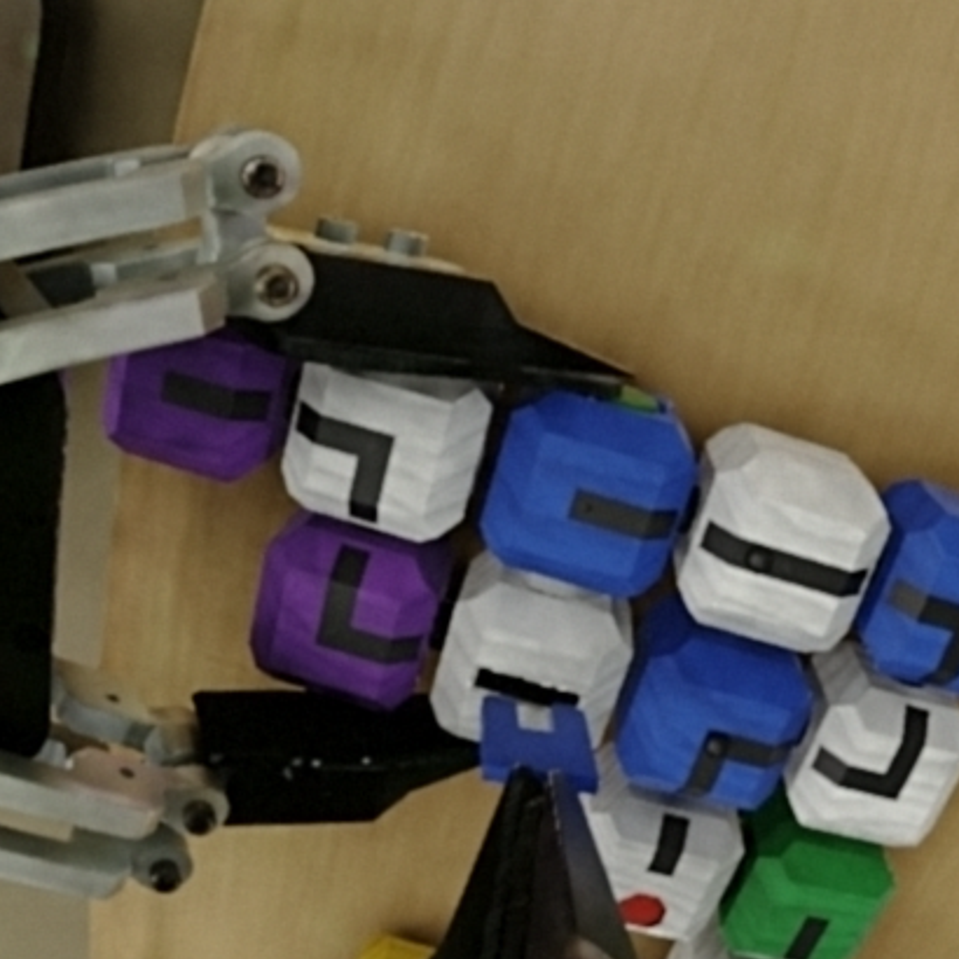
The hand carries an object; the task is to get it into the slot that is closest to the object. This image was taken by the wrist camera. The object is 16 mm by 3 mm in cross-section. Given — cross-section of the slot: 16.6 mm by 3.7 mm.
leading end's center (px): [531, 702]
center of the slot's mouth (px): [526, 692]
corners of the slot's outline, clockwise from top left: [478, 667], [581, 696], [574, 716], [472, 688]
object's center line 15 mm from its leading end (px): [537, 752]
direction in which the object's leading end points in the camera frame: [-0.06, -0.31, 0.95]
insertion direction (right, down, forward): [0.07, -0.32, 0.94]
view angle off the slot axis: 29°
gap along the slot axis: 0.3 cm
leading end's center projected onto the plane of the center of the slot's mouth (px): [532, 693]
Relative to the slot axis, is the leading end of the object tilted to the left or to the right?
left
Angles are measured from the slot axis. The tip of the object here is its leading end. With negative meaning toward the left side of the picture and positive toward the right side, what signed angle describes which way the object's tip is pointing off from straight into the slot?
-7°
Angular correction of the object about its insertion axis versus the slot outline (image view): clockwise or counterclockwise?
clockwise
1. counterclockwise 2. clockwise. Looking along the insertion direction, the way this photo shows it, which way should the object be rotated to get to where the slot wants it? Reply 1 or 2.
2
